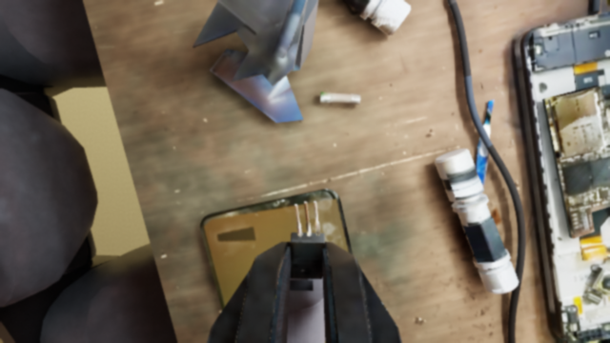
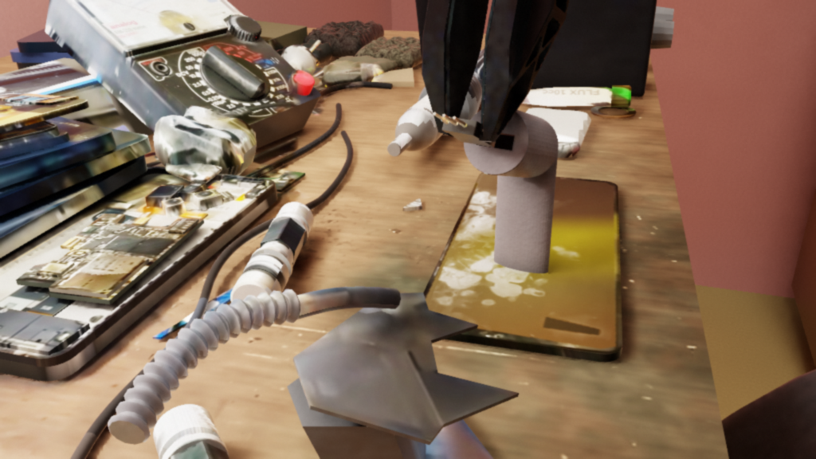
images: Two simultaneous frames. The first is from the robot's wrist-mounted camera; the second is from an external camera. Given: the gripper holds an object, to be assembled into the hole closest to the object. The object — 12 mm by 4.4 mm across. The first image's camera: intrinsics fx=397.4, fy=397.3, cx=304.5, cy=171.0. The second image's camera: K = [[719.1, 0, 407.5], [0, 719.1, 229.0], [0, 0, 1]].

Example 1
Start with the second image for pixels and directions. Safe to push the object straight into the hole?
No. Swing the object's tail end 9° down in the image, pivoting on its leading end. Shift the object 4 mm closer to the camera. Then guide it straight in.
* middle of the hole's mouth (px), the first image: [295, 285]
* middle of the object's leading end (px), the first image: [305, 273]
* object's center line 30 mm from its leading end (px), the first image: [305, 206]
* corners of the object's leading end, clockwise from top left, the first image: [288, 268], [322, 269], [322, 279], [288, 278]
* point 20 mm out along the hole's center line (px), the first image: [295, 238]
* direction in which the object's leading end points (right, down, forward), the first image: [0.00, 0.82, 0.57]
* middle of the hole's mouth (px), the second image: [495, 140]
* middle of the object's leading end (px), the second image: [479, 138]
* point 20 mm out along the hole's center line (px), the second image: [472, 135]
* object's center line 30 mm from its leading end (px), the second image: [445, 115]
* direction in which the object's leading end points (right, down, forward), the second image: [0.41, 0.10, 0.90]
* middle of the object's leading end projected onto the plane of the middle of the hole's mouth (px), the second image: [485, 139]
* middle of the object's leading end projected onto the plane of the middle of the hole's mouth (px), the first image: [305, 285]

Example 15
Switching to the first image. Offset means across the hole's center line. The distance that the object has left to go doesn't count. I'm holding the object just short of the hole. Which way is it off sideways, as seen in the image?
Right.

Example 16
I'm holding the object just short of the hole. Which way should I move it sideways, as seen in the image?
Left.
